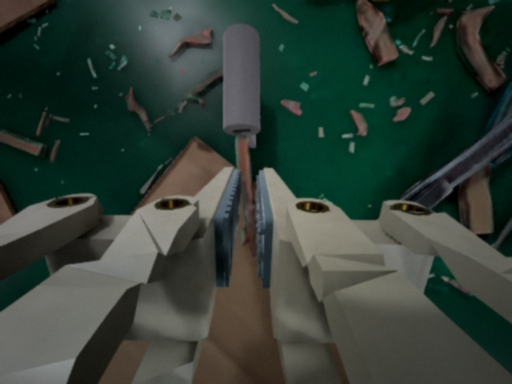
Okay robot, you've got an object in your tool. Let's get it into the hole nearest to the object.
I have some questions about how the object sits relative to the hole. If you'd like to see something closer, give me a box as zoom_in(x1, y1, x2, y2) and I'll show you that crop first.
zoom_in(200, 100, 300, 200)
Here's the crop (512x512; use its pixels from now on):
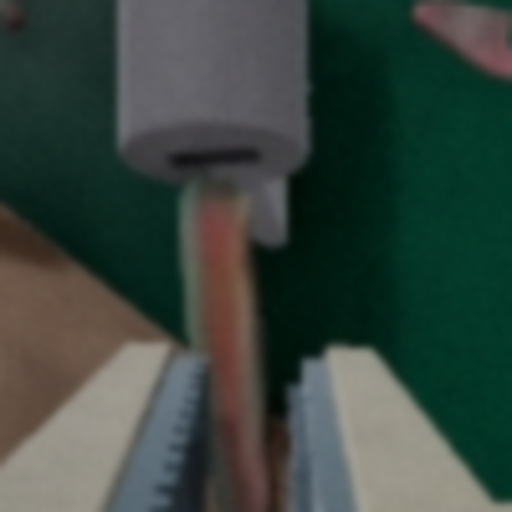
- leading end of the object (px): [209, 174]
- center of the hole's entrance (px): [214, 157]
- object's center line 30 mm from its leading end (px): [243, 494]
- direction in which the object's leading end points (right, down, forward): [-0.11, -0.99, 0.06]
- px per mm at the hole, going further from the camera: 3.6
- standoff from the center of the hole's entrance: 2.2 mm
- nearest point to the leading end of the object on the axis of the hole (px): [214, 180]
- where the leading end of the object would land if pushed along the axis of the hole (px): [209, 151]

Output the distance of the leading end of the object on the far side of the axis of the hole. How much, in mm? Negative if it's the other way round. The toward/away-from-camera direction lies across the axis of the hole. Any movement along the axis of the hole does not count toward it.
-1.7

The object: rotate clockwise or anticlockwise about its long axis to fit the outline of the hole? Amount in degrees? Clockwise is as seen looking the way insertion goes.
Hard to tell from this view: somewhere between 10 degrees clockwise and 22 degrees anticlockwise. I'd look again from closer, or from another side.

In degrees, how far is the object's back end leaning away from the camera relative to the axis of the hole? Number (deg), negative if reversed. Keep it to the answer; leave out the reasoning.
1

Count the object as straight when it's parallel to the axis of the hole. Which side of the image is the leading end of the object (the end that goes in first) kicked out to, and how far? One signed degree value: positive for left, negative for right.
6°

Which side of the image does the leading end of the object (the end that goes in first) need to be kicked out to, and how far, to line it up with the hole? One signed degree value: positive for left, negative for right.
-6°

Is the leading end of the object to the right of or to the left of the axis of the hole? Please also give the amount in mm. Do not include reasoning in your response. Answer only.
left, 0.5 mm

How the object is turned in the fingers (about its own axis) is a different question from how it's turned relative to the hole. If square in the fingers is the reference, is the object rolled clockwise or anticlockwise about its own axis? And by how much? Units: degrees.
Hard to tell from this view: probably between 0 degrees and 32 degrees anticlockwise. I'd look again from closer, or from another side.
